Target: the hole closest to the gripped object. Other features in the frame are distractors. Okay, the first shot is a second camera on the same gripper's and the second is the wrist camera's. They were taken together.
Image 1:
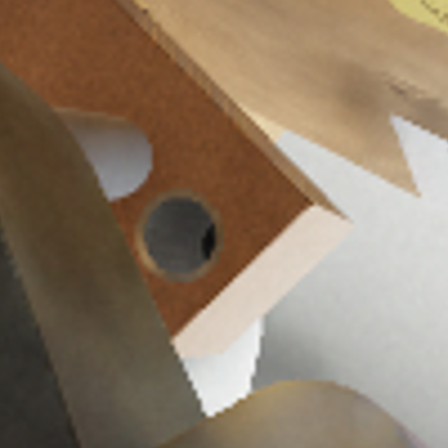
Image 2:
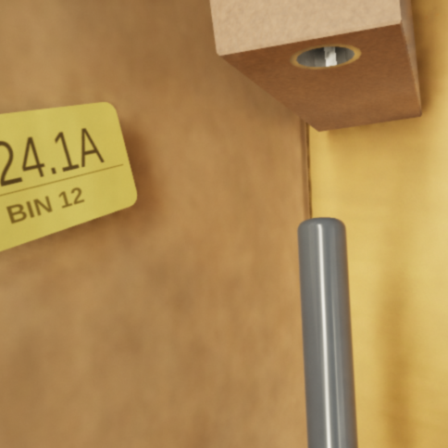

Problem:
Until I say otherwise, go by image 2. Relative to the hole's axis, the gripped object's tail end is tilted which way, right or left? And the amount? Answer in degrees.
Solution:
left, 3°
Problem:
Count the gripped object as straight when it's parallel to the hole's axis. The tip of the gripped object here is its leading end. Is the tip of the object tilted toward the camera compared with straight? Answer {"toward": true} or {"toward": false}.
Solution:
{"toward": false}
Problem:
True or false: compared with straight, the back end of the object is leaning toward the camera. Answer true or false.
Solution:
true
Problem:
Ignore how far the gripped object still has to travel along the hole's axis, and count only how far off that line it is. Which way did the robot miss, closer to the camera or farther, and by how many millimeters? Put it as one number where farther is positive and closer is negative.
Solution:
+6.8 mm
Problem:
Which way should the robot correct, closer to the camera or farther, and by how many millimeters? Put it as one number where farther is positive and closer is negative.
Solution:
-6.8 mm
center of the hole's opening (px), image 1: (179, 235)
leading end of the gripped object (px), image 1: (114, 156)
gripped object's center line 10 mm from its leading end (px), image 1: (98, 157)
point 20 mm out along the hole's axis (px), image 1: (139, 226)
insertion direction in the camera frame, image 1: [0.38, 0.23, 0.90]
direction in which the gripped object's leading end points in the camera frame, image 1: [0.23, 0.10, 0.97]
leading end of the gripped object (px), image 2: (321, 221)
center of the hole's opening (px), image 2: (325, 57)
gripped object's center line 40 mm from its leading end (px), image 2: (330, 403)
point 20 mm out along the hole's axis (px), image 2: (336, 156)
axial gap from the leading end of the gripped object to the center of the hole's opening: 32.6 mm
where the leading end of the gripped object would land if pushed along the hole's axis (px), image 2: (303, 70)
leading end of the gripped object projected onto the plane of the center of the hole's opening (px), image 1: (183, 182)
